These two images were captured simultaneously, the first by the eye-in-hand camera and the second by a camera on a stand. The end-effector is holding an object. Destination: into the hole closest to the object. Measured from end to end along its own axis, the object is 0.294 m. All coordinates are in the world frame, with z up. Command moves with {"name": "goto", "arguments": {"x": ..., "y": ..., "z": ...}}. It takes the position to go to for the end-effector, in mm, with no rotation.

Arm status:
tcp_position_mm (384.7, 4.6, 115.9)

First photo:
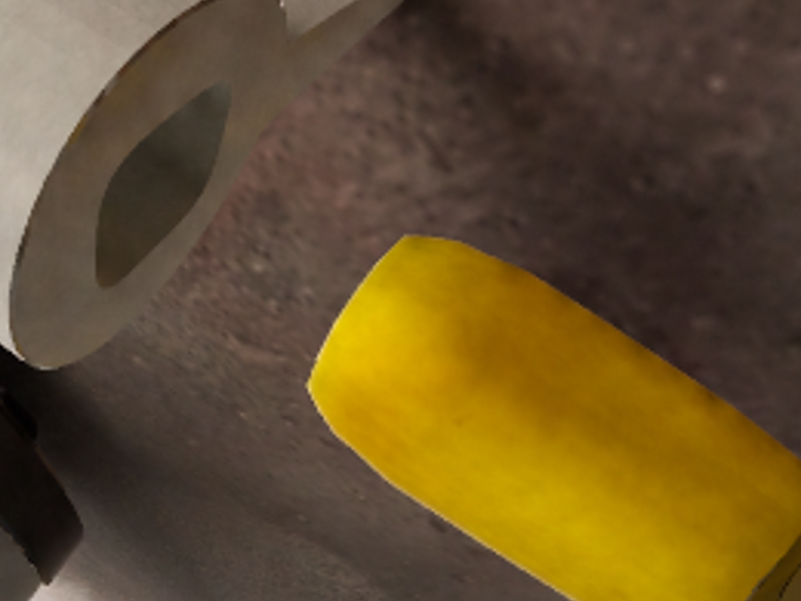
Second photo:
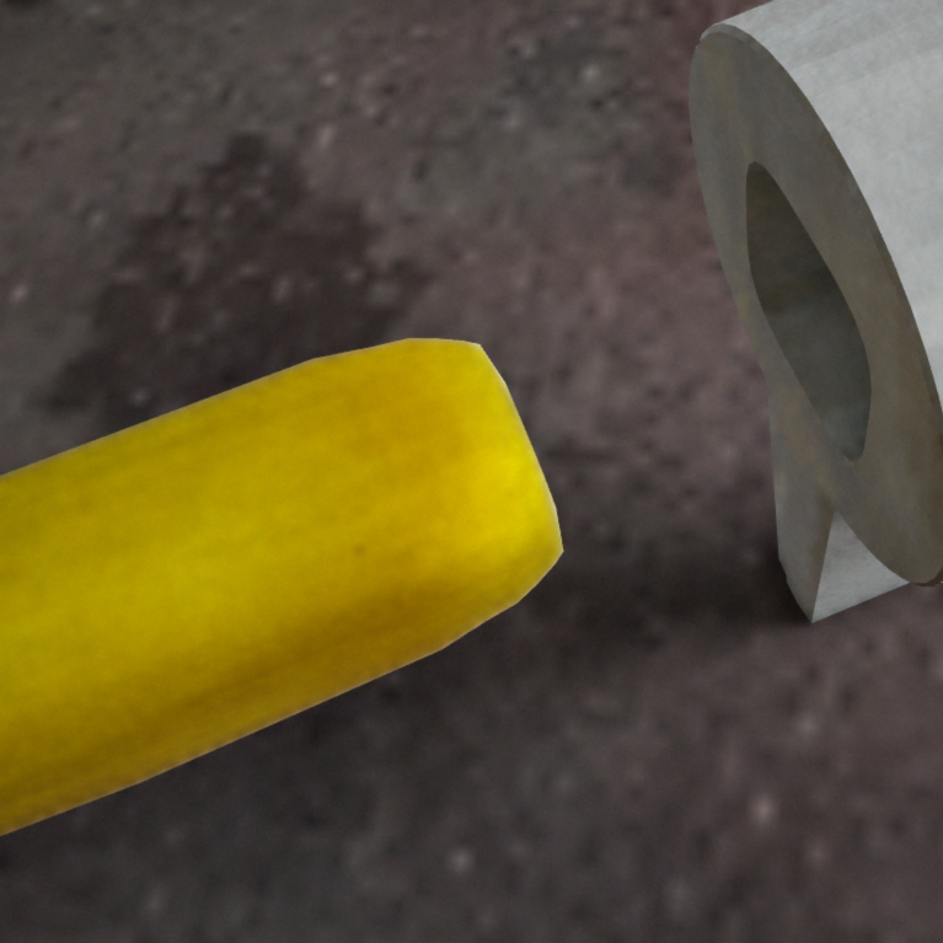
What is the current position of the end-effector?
(384.7, 4.6, 115.9)
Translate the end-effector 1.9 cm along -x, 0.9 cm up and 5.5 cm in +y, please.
{"name": "goto", "arguments": {"x": 365.7, "y": 59.6, "z": 124.9}}
